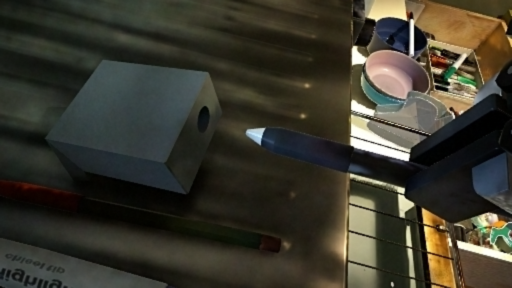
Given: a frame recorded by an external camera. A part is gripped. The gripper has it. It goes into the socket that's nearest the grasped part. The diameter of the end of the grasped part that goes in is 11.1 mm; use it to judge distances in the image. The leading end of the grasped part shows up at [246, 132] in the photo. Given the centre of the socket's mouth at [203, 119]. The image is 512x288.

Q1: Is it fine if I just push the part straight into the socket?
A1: No. Tilt the part's tail end 5.4° up in the image, pivoting on its leading end. Move the part 0.24 cm up in the image and 0.06 cm towards the camera. Then push it straight in.

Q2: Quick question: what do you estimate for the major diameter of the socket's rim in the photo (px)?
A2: 28 px

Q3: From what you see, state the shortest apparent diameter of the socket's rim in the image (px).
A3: 12 px

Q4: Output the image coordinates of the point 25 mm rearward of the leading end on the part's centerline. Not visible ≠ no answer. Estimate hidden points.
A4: [303, 147]

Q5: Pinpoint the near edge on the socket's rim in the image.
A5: [197, 118]

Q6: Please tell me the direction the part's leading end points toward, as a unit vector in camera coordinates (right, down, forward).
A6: [-0.93, -0.26, 0.27]

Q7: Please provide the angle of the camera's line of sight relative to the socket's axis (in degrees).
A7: 65.6°

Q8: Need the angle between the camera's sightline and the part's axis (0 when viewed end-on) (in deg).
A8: 72.5°

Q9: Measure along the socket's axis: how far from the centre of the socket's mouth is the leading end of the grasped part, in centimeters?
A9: 2.01 cm

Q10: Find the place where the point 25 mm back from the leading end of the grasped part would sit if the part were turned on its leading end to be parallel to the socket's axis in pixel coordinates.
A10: [305, 141]

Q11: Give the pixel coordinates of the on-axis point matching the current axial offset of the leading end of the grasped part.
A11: [247, 126]

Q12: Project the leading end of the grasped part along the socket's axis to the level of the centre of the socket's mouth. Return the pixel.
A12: [203, 125]

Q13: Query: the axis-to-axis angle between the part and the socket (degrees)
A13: 5.5°
